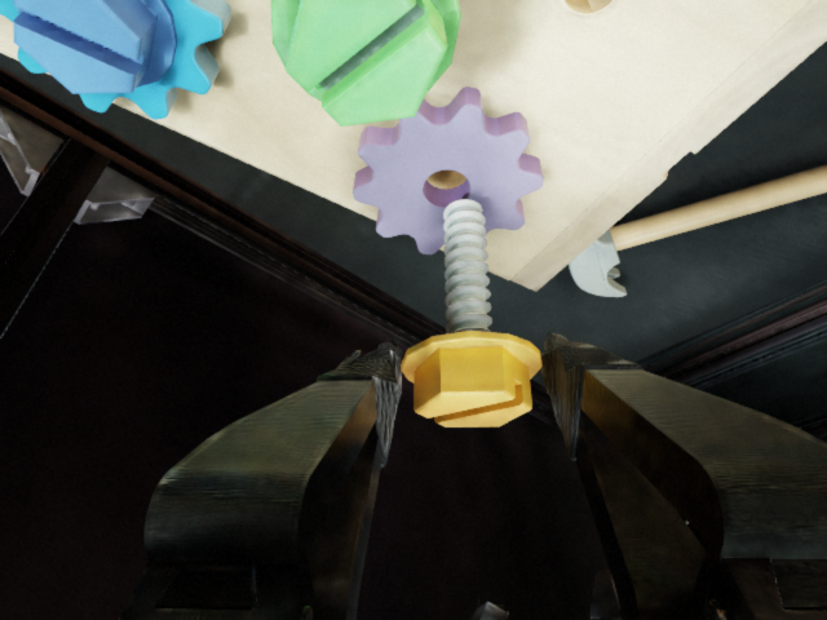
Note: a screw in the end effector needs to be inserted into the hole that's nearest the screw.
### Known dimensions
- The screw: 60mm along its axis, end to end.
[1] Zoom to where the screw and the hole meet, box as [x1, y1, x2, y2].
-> [350, 120, 580, 350]
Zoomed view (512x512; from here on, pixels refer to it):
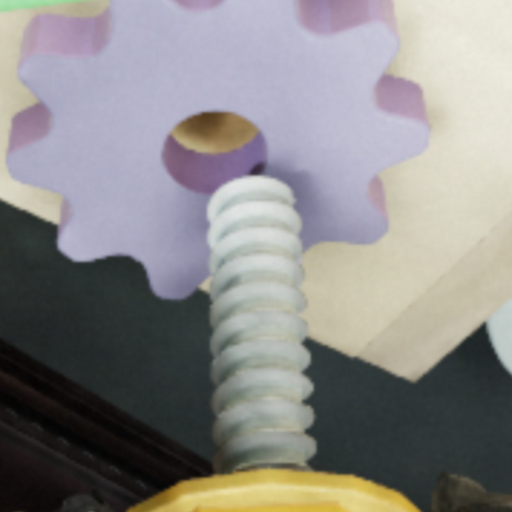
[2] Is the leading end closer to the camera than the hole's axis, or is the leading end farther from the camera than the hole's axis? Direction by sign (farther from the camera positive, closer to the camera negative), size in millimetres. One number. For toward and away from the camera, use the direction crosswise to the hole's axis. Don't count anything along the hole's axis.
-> 3.6
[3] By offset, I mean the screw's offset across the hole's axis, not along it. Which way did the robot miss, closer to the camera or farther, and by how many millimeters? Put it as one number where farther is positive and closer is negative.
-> +3.6 mm
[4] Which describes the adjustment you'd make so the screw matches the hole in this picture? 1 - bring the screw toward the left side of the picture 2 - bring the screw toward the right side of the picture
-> 1
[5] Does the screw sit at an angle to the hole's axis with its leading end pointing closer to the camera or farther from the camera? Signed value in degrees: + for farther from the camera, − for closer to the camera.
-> -10
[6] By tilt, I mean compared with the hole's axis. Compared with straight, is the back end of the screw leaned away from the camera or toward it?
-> Away from the camera
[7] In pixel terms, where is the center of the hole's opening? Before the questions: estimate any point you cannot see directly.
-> (214, 155)
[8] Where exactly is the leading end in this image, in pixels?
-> (250, 200)
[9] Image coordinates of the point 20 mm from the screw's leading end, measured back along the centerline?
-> (256, 331)
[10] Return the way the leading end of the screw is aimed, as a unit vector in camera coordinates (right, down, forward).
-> [0.01, -0.87, 0.49]
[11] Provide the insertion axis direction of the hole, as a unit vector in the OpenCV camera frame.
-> [0.03, -0.77, 0.64]
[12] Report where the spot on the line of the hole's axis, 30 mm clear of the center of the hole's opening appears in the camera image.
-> (217, 324)
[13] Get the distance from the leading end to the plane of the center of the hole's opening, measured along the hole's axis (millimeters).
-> 4.9
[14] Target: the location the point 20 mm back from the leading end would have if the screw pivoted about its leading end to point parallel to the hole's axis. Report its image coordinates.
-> (255, 312)
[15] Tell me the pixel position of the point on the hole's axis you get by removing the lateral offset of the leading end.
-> (215, 180)
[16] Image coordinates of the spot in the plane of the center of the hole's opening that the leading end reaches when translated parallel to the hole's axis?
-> (249, 175)
